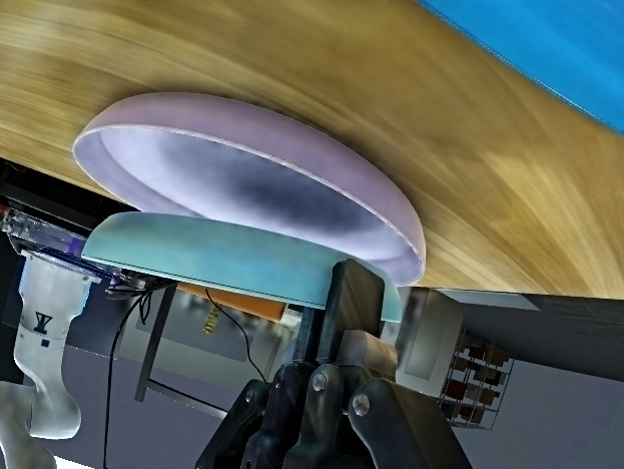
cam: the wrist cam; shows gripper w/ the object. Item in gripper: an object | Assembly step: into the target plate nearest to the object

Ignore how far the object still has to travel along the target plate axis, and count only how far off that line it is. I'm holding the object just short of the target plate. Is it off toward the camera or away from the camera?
It's off toward the camera.

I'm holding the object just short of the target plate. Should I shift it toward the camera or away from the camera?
I should shift it away from the camera.

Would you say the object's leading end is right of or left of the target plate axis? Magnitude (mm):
right, 9.6 mm

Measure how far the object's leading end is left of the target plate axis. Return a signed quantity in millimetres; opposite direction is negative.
-9.6

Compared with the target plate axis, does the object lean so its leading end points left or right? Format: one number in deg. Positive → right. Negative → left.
-7.8

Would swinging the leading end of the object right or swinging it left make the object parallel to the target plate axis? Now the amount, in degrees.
right, 7.8 deg

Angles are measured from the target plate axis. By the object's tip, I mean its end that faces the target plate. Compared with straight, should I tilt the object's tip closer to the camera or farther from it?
Farther from the camera.

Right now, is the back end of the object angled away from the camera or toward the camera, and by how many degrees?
Away from the camera, 2.3 degrees

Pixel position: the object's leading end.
[248, 250]

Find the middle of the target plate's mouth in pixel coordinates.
[241, 227]

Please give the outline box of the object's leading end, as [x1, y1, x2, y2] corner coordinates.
[108, 209, 391, 279]

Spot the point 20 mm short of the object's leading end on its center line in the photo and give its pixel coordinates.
[241, 284]

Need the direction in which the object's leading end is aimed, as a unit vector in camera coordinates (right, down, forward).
[0.20, -0.98, 0.03]

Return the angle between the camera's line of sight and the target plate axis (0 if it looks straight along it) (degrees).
78.1 deg

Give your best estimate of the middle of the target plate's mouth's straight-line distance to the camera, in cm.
23.1 cm

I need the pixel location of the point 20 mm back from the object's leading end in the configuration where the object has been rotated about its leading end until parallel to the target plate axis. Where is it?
[237, 282]

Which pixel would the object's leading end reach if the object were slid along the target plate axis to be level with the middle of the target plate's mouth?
[258, 223]

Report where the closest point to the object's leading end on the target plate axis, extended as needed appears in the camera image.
[232, 251]
